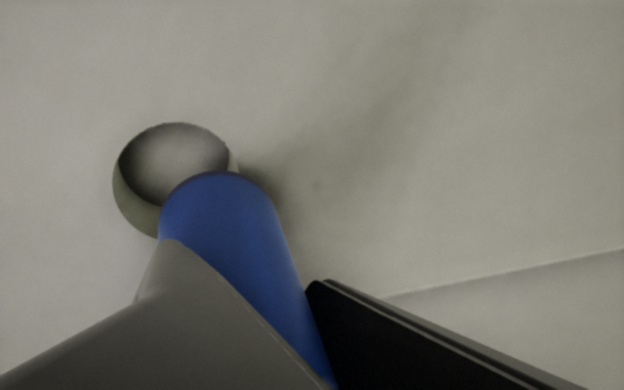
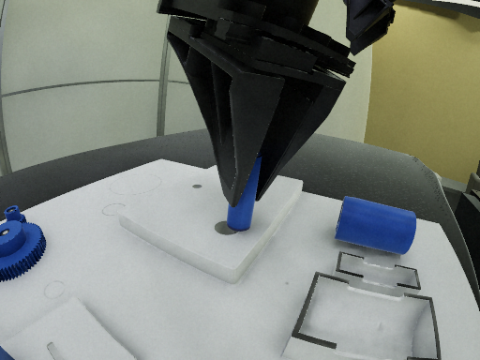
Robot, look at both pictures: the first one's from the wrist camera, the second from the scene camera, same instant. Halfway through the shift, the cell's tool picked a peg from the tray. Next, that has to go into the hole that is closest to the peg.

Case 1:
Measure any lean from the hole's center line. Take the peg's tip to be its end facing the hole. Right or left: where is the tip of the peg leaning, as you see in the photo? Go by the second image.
left
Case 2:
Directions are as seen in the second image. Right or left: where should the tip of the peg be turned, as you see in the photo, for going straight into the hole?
right
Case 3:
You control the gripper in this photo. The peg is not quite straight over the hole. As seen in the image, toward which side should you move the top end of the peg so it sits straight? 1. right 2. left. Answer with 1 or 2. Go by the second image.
2
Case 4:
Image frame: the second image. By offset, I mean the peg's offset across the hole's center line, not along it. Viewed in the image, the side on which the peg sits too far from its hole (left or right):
Right
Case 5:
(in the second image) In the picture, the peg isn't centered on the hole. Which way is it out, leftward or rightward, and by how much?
Rightward, 7.4 mm
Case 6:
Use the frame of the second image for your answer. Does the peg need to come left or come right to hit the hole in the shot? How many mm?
Left, 7.4 mm
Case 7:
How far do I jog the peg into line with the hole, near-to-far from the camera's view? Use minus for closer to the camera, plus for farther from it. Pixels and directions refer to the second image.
-1.0 mm
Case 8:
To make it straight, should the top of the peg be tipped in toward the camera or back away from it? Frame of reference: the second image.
It should be tipped 3 degrees back away from the camera.
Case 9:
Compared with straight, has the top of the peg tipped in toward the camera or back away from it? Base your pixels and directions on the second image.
It has tipped 3 degrees in toward the camera.
